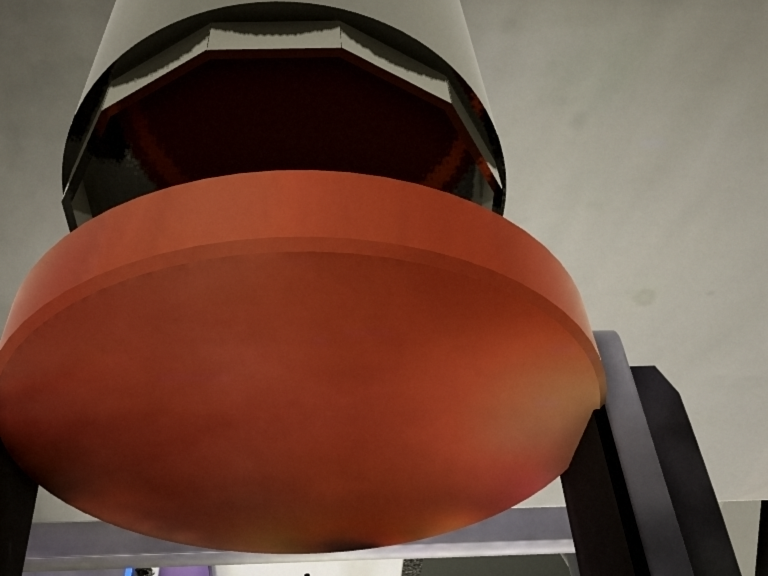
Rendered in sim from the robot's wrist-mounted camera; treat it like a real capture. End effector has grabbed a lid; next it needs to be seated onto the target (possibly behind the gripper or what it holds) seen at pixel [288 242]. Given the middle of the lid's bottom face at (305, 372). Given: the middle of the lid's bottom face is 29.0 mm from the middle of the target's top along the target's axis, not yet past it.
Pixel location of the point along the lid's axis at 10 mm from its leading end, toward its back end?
(305, 437)
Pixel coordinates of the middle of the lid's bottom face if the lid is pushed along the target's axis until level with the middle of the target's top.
(306, 236)
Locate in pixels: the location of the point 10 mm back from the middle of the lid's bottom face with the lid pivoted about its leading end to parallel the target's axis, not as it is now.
(305, 430)
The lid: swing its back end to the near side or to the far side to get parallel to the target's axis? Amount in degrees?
Near side, 9.5°
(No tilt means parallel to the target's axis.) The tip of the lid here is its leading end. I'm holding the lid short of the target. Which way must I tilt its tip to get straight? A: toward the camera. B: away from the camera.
B
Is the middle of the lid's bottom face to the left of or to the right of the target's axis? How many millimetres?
Right, 3 mm
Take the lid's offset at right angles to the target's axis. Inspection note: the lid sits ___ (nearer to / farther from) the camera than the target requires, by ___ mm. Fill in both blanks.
Nearer to, 1 mm
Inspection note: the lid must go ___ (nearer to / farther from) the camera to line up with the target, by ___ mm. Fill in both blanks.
Farther from, 1 mm
